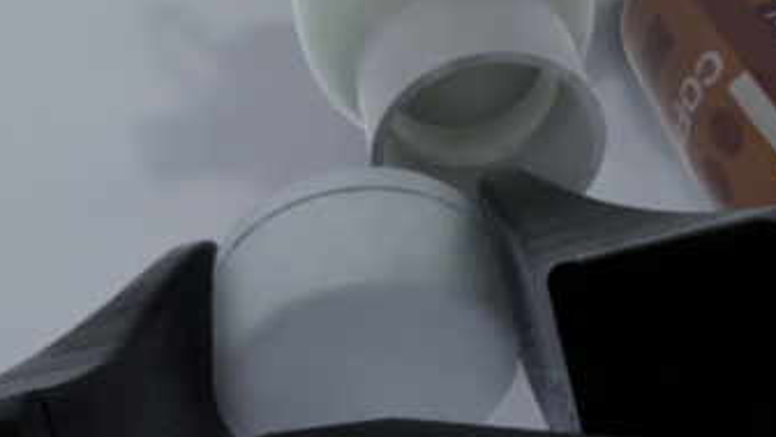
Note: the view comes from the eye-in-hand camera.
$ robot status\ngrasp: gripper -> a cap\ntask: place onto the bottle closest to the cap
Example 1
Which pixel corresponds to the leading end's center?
(355, 273)
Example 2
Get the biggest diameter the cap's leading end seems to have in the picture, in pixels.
282 px
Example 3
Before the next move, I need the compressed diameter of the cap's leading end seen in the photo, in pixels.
196 px
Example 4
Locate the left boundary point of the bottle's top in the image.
(371, 175)
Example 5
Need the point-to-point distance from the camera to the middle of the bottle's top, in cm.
14.7 cm
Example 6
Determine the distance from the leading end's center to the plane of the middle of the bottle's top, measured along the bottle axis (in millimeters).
7.0 mm
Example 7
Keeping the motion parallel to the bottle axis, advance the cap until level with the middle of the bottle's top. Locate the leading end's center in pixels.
(351, 236)
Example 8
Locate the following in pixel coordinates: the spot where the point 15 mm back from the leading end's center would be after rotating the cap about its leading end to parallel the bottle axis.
(364, 363)
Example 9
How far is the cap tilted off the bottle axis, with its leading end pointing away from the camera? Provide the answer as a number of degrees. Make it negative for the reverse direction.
-4
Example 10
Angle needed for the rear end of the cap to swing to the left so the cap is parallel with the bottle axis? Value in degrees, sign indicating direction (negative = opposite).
1
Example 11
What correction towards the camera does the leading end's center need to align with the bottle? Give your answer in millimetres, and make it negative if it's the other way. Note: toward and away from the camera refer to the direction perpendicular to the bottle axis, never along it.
10.4
